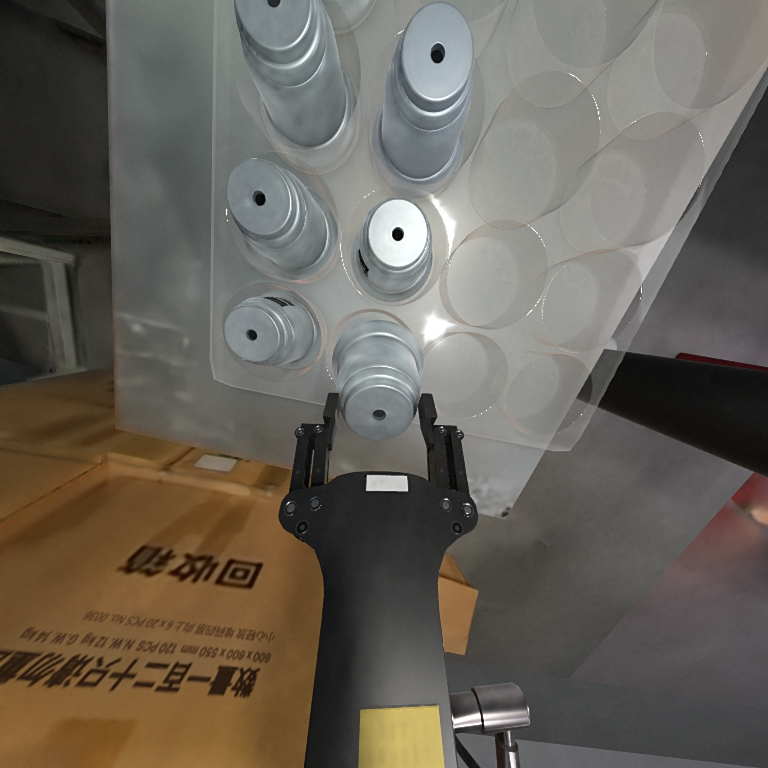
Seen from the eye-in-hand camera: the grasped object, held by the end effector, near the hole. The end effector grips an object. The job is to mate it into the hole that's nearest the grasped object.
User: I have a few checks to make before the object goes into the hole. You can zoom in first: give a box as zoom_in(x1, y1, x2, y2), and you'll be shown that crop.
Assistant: zoom_in(300, 250, 490, 440)
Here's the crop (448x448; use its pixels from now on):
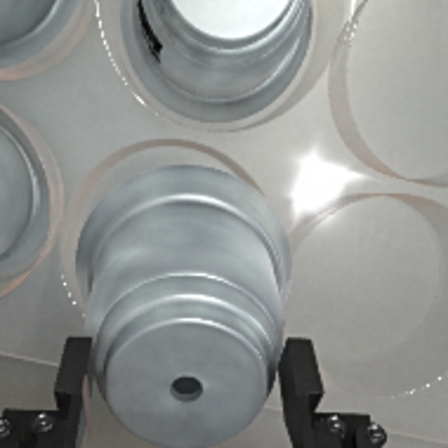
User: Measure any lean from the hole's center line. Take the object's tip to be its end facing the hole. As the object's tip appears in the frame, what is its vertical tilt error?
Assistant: Tip tilted up
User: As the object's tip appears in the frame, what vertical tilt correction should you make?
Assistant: Tip tilted down
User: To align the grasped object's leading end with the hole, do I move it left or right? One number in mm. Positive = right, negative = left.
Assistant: -7.0
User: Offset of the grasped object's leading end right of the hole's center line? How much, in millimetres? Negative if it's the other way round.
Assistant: 7.0
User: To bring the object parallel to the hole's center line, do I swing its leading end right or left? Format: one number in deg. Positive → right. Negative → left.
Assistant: 0
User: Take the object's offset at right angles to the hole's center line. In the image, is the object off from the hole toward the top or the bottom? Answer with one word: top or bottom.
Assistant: bottom
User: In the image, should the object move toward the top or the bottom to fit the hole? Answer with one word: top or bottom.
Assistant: top
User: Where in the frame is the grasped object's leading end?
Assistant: (184,271)
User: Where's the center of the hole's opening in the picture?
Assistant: (169,253)
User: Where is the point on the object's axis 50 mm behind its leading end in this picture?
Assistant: (185,332)
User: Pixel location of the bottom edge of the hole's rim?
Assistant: (170,356)
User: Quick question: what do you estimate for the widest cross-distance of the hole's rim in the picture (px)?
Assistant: 220 px
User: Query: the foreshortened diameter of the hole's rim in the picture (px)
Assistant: 216 px
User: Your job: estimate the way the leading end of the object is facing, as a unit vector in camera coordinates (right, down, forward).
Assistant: [-0.03, -0.50, 0.87]
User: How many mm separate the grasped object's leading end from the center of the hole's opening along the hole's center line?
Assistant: Can't tell exactly from nearly end-on: roughly 0 to 24 mm. A side view would settle it.
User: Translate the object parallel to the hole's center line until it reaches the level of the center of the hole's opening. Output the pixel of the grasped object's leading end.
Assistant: (184,263)
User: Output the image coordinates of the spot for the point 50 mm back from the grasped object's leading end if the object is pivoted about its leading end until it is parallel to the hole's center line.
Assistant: (184,302)
